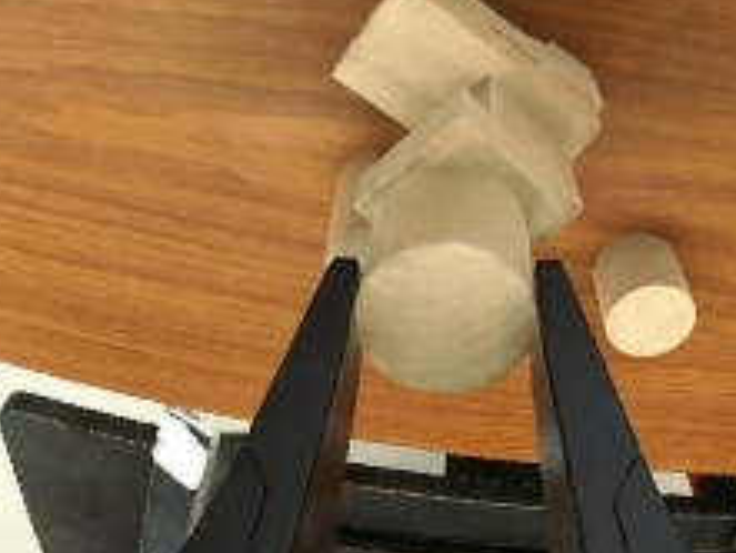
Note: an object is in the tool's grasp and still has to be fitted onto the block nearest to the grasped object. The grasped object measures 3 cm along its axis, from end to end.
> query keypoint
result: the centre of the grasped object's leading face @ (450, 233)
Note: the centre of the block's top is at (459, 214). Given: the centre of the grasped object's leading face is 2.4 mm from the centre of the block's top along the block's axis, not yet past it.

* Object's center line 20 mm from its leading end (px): (448, 289)
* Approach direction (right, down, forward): [0.05, -0.43, 0.90]
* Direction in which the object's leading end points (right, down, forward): [0.05, -0.36, 0.93]
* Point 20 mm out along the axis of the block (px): (457, 274)
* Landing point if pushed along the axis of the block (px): (450, 226)
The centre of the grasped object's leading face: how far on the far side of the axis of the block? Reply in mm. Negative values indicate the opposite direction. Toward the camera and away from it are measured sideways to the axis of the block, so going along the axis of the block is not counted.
2.9
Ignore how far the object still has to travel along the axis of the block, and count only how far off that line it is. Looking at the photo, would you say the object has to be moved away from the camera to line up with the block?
No
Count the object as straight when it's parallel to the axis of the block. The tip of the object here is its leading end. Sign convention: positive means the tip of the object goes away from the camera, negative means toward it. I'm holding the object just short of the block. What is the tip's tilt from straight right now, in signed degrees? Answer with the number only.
4
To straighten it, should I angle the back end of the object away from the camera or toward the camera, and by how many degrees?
Away from the camera, 4 degrees
